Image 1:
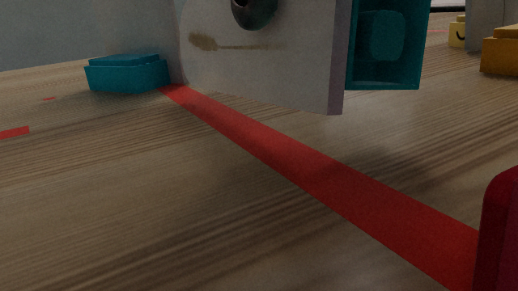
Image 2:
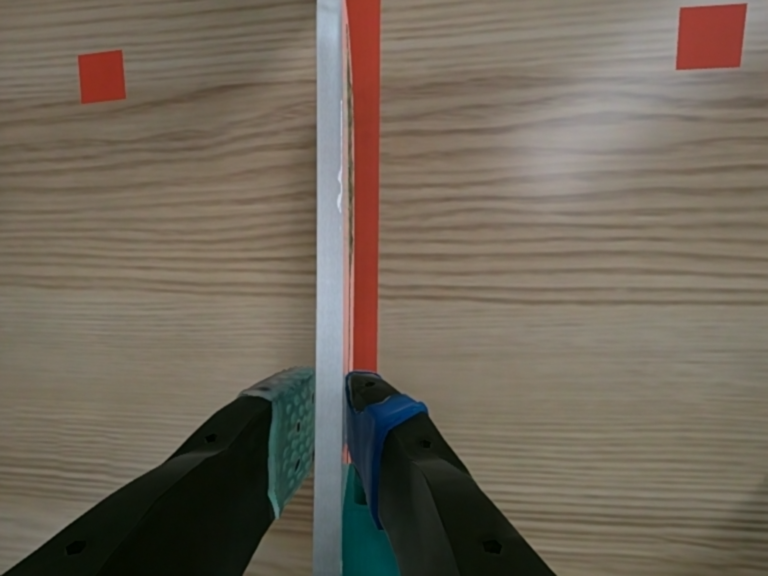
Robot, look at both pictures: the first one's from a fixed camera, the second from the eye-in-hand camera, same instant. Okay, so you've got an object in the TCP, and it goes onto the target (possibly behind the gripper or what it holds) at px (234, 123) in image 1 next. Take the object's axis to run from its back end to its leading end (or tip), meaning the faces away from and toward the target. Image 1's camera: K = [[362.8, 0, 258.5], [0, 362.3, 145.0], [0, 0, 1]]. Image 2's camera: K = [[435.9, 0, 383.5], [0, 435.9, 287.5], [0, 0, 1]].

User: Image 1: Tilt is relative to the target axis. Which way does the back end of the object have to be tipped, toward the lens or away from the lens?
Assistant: Toward the lens

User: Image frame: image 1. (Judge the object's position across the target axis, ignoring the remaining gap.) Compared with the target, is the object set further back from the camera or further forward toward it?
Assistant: Further back

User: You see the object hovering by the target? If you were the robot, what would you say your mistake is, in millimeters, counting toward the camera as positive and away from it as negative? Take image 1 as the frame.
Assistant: -0.7 mm

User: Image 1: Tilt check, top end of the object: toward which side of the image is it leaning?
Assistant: Right

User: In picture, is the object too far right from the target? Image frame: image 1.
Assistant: Yes

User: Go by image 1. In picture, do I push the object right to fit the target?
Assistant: No
